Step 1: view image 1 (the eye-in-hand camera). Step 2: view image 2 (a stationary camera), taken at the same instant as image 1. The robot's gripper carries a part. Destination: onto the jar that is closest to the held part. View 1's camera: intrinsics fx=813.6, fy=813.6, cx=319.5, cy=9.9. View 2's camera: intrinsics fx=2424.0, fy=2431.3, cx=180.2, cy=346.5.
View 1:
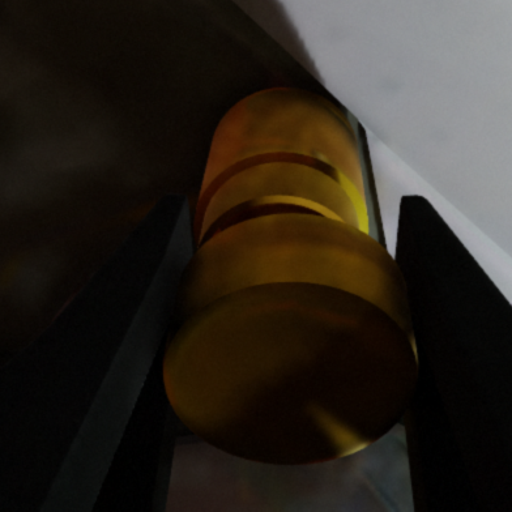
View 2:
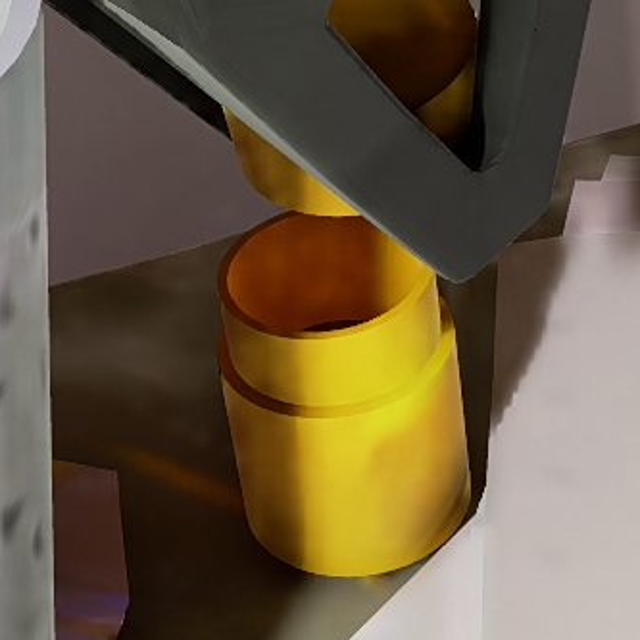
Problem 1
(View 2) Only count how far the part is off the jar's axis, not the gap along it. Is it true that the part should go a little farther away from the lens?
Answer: No
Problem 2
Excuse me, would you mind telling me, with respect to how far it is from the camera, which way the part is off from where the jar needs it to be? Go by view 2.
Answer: Too far from the camera
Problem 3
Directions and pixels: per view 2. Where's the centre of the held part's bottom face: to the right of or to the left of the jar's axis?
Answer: Right
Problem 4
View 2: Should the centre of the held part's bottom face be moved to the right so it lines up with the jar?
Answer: No
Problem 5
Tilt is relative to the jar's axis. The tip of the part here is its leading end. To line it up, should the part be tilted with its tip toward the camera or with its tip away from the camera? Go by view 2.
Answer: Tilt it 4° with its tip toward the camera.
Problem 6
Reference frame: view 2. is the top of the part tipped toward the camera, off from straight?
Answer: yes
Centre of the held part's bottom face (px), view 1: [292, 306]
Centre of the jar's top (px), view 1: [279, 269]
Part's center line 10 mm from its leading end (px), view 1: [290, 373]
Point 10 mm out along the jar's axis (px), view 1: [277, 315]
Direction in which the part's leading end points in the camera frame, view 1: [-0.01, -0.42, 0.91]
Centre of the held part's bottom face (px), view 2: [365, 126]
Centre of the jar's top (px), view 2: [324, 269]
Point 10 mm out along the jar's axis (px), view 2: [314, 197]
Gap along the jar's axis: 16.8 mm
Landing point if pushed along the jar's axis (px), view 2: [381, 249]
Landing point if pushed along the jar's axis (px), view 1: [293, 229]
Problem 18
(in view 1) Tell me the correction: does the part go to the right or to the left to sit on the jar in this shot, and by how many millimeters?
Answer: To the left, 1.9 millimeters
